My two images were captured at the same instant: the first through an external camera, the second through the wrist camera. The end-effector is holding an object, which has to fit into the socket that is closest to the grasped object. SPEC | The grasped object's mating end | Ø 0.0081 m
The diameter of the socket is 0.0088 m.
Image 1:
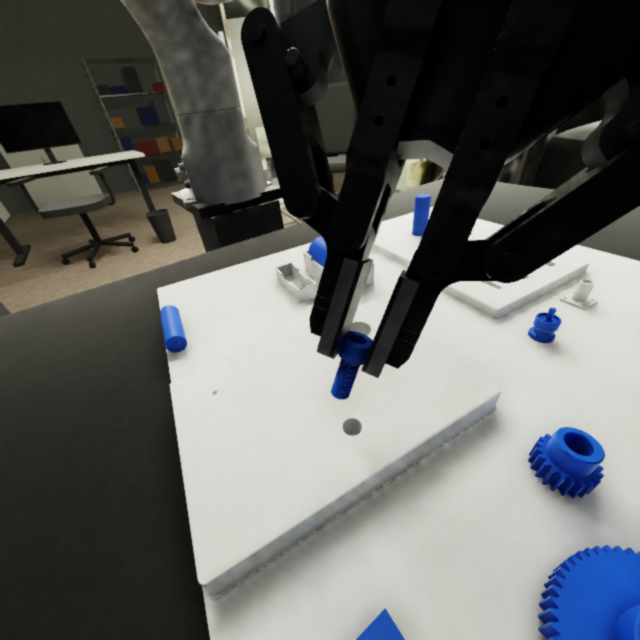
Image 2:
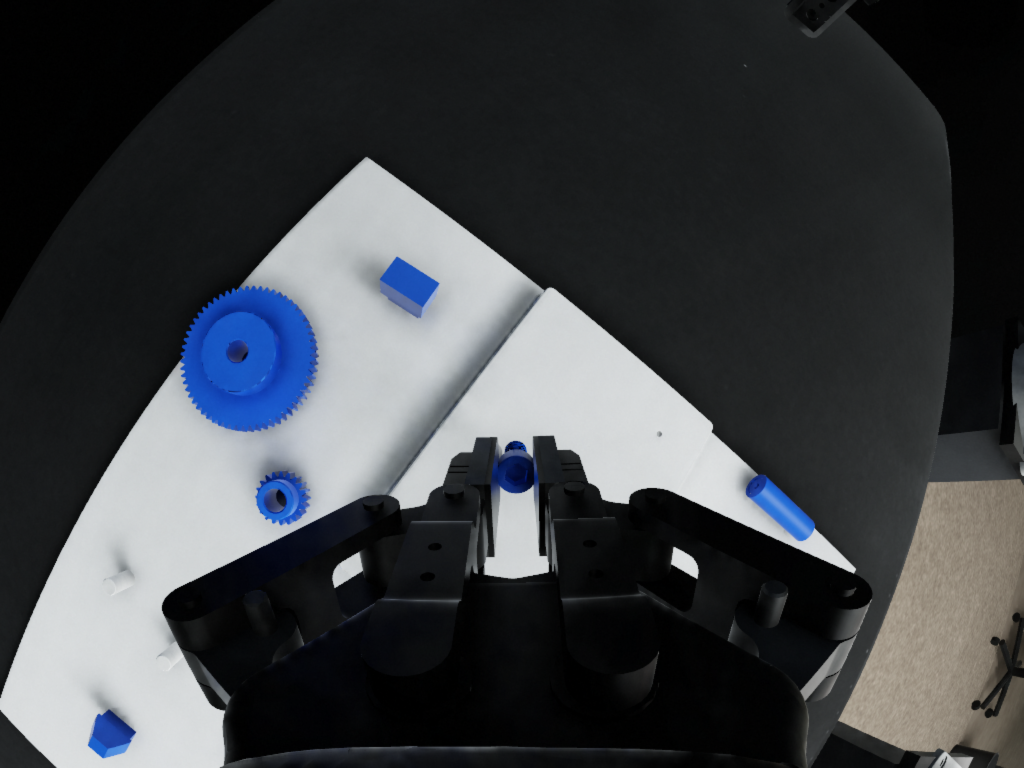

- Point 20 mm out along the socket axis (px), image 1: [350, 399]
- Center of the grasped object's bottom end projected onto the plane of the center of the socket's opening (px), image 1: [342, 424]
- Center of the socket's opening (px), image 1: [352, 426]
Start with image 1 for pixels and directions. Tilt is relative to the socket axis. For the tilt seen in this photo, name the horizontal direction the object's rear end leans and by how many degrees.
Right, 18°
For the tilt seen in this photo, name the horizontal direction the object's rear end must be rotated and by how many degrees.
Left, 18°
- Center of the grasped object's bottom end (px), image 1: [339, 393]
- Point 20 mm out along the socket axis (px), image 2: [501, 452]
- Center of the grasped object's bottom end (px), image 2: [515, 451]
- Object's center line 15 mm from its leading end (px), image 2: [515, 463]
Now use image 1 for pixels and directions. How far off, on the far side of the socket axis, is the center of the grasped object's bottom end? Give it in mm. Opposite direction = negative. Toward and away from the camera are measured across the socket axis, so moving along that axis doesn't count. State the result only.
2
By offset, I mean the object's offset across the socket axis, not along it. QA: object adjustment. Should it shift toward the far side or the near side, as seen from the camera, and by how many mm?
Near side, 2 mm
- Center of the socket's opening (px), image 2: [491, 452]
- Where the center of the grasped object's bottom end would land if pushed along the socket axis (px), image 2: [502, 451]
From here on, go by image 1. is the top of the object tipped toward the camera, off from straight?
no
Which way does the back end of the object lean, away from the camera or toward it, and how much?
Away from the camera, 10 degrees.
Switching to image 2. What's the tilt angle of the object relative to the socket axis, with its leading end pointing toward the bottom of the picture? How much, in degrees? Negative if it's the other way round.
-16
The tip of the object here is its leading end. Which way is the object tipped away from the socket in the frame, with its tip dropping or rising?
rising
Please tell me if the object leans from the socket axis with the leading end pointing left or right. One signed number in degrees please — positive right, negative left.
13
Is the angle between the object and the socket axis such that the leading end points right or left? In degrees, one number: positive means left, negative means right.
-13
